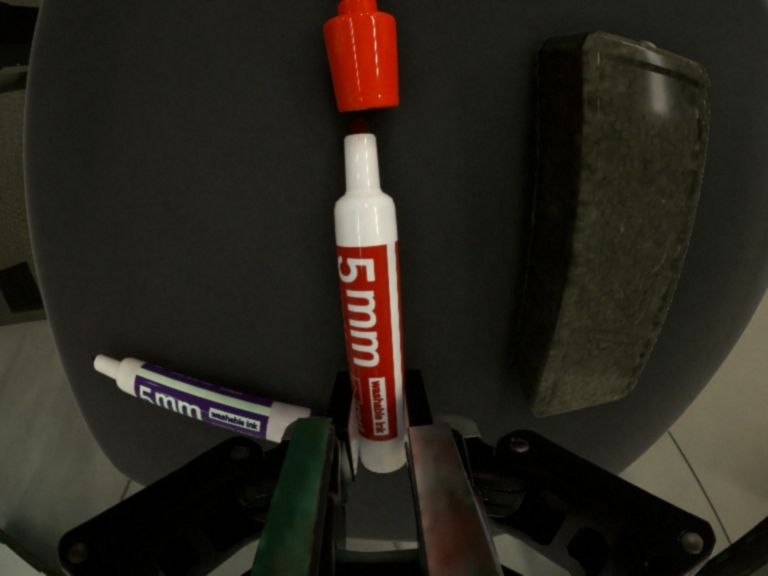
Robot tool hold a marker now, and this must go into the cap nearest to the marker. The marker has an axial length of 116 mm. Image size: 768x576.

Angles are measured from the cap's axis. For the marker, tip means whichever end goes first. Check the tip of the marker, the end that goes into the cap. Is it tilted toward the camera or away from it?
Away from it
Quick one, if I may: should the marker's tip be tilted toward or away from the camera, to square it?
Toward
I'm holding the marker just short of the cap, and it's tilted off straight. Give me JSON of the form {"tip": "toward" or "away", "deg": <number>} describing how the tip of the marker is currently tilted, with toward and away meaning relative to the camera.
{"tip": "away", "deg": 12}
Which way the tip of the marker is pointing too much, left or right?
It points too much to the right.
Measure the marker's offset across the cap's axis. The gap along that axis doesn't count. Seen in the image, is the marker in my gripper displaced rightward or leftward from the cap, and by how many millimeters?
Leftward, 3.0 mm
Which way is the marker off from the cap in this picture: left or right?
left
